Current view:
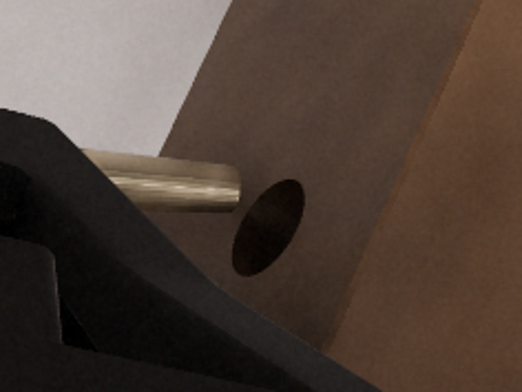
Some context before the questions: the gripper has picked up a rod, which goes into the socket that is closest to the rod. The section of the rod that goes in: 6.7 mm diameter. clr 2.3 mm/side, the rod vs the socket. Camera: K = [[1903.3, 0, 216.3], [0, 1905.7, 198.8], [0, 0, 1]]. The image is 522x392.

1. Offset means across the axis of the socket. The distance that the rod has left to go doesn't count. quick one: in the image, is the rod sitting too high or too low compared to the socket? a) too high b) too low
a

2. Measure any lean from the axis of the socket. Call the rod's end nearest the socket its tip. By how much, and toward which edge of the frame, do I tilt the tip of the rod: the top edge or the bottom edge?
24.2° toward the bottom edge

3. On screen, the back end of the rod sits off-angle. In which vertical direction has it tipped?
Down

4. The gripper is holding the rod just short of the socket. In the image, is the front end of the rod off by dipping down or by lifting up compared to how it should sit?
up

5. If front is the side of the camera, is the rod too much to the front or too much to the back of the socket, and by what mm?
Too much to the back, 7.6 mm.

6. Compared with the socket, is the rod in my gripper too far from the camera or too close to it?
It's too far from the camera.
